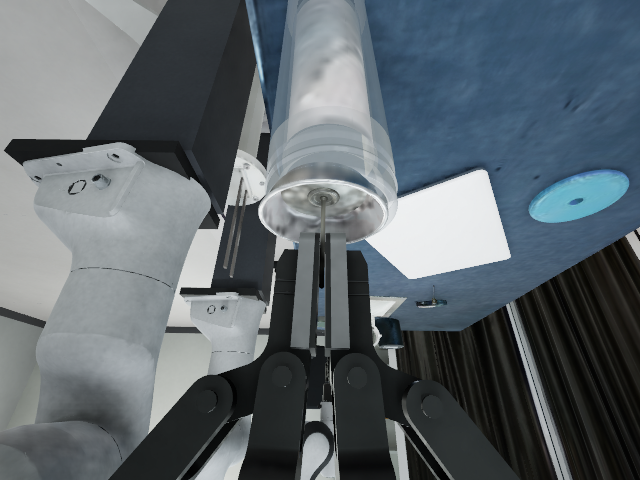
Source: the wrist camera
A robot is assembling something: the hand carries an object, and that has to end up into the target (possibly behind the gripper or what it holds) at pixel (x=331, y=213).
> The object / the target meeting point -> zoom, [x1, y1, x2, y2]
[120, 0, 500, 380]
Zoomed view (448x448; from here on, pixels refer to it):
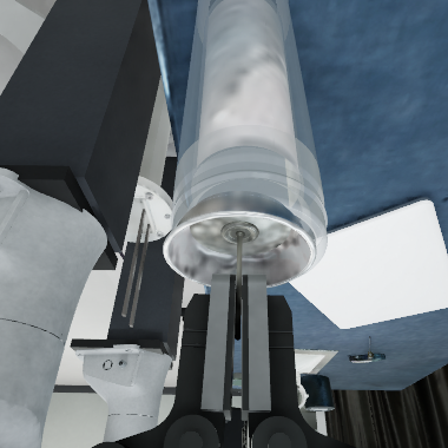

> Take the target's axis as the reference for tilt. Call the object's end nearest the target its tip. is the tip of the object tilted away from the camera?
no

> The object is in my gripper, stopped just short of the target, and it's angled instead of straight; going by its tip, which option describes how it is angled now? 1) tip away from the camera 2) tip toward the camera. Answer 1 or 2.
2

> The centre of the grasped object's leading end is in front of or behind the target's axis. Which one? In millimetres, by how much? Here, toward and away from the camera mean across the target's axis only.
In front, 25.4 mm

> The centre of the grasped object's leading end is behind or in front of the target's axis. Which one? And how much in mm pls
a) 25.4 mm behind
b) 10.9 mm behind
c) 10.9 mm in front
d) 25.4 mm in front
d

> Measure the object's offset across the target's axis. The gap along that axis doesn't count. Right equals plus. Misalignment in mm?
-3.2 mm

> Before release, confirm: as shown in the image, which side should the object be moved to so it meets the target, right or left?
Right
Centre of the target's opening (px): (248, 251)
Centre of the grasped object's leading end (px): (240, 220)
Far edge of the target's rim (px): (247, 284)
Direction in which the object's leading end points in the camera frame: [0.02, -0.90, 0.44]
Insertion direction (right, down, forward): [0.02, -0.87, 0.50]
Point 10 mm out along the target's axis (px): (248, 273)
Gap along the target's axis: 5.0 mm
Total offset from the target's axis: 25.6 mm
